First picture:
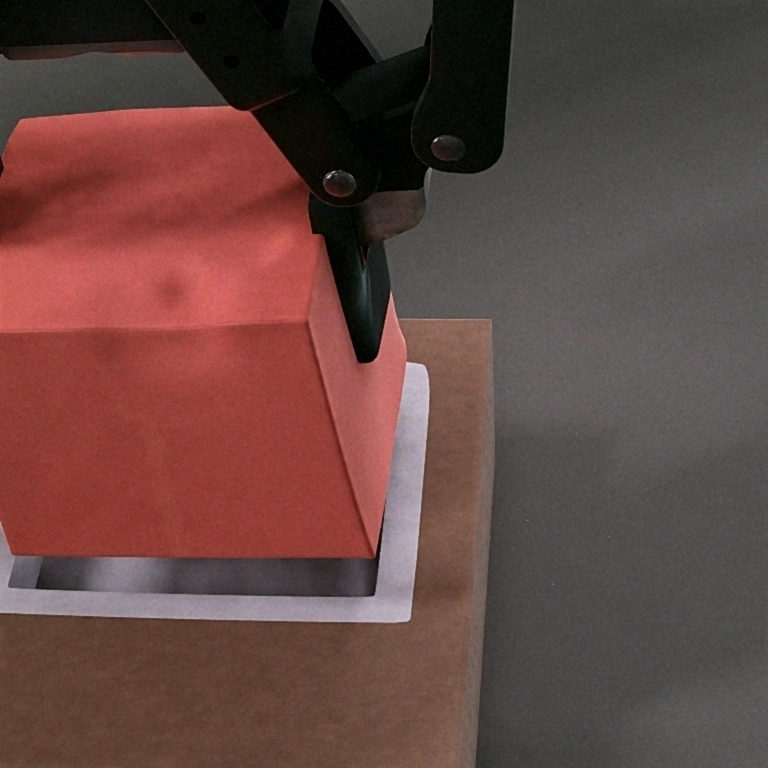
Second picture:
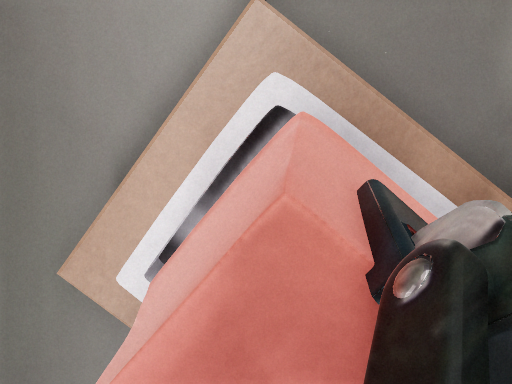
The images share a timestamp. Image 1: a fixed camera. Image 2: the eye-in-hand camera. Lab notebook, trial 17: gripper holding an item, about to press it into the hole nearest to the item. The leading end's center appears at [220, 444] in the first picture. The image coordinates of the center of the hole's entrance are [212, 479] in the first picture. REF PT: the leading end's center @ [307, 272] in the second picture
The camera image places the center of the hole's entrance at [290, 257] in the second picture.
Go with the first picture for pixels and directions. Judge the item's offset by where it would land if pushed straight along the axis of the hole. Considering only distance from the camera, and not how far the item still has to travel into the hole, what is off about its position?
It is too close to the camera

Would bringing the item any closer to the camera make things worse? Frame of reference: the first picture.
Yes

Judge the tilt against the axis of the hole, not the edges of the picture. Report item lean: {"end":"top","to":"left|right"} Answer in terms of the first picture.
{"end":"top","to":"left"}

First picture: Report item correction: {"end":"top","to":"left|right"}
{"end":"top","to":"right"}

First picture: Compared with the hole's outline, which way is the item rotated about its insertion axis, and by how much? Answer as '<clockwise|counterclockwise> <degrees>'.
clockwise 3

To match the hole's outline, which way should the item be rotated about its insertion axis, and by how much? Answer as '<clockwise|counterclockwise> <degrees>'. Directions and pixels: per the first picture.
counterclockwise 3

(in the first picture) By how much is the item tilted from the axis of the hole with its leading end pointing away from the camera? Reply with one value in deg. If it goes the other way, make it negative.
+1

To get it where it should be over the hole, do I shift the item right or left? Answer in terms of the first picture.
left
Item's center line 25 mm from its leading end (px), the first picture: [196, 340]
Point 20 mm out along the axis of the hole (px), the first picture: [202, 396]
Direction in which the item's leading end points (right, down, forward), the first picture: [0.12, 0.76, 0.64]
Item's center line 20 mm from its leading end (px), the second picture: [306, 312]
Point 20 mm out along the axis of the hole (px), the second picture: [288, 285]
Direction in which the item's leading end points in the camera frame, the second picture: [0.11, -0.29, 0.95]
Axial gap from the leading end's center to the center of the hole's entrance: 12 mm
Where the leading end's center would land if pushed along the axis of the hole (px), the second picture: [307, 257]
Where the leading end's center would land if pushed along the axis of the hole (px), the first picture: [225, 492]

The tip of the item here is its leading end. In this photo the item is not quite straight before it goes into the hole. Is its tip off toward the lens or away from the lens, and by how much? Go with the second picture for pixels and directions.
Toward the lens, 5°

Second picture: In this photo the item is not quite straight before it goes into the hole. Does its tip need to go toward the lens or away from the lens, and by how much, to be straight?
Away from the lens, 5°
